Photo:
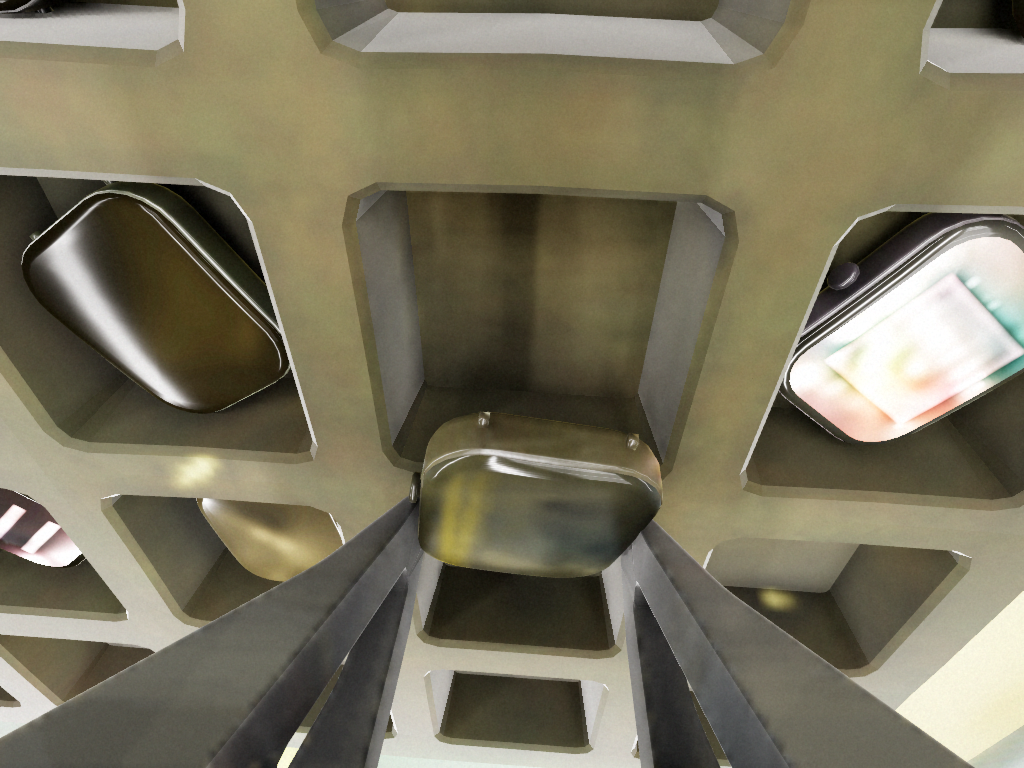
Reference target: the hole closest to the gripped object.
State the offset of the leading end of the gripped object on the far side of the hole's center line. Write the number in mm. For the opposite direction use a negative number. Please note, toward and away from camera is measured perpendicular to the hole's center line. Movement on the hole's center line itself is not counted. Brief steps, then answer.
Leading end at (530, 475), hole at (530, 363)
Gap along the axis ≈ 7.9 mm
Pushed straight in, it lands at (531, 446)
Its miss has a component of 83.2 px away from the camera
Scale that way ≈ 3.8 px/mm
Offset = 83.2 / 3.8 = 21.9 mm
Answer: 21.9

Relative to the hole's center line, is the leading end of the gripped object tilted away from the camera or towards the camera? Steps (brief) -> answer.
Leading end at (530, 475)
10 mm back along its center line: (528, 522)
If it were straight, that would be at (528, 516)
The difference has a component of 7.7 px away from the camera
At about 3.34 px/mm, that's 7.7 / 3.34 = 2.3 mm
Its back end leans asin(2.3 / 10) = 13° that way, so its leading end points towards the camera
Answer: Towards

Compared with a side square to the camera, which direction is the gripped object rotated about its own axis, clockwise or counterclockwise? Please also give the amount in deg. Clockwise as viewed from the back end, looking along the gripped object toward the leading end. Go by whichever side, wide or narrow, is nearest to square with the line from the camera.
Clockwise, 10 degrees
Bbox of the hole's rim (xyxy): [335, 179, 751, 488]
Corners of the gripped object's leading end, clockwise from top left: (446, 397), (660, 428), (589, 529), (432, 509)
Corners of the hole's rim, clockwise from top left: (335, 179), (751, 197), (663, 488), (387, 471)
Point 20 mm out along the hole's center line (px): (526, 439)
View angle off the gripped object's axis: 62 degrees
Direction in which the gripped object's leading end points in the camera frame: [0.06, -0.79, 0.61]
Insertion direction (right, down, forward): [0.06, -0.63, 0.78]
